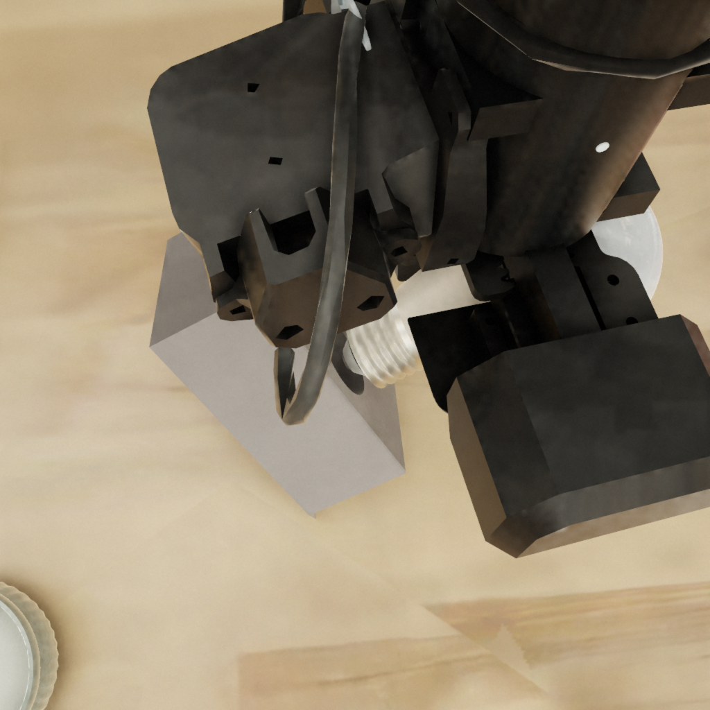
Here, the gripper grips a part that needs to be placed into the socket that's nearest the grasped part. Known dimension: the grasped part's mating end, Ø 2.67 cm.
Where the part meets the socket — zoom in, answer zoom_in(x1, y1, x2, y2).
zoom_in(290, 260, 500, 470)
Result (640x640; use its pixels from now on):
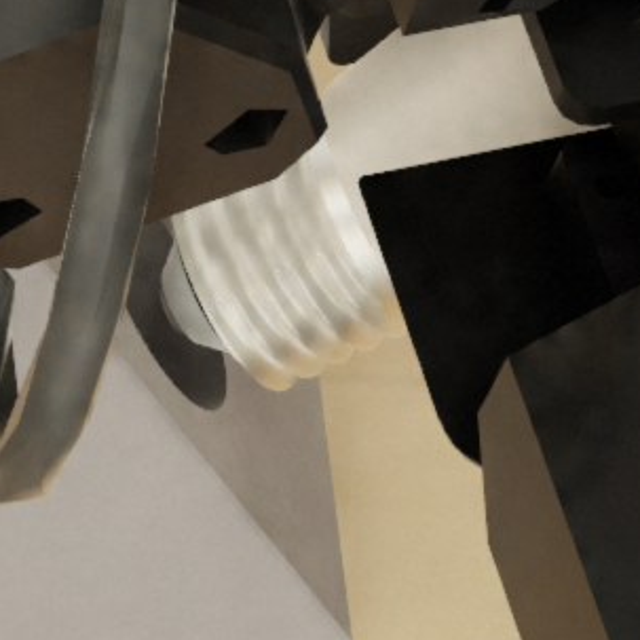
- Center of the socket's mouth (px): (163,294)
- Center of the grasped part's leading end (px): (172,311)
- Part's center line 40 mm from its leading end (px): (490,157)
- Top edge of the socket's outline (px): (108,180)
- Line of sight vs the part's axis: 71°
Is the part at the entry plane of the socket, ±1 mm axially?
Yes
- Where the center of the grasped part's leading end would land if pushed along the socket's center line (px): (171,311)
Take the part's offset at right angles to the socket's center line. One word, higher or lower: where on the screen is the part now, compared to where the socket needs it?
lower
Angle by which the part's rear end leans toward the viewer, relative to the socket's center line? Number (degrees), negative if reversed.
1
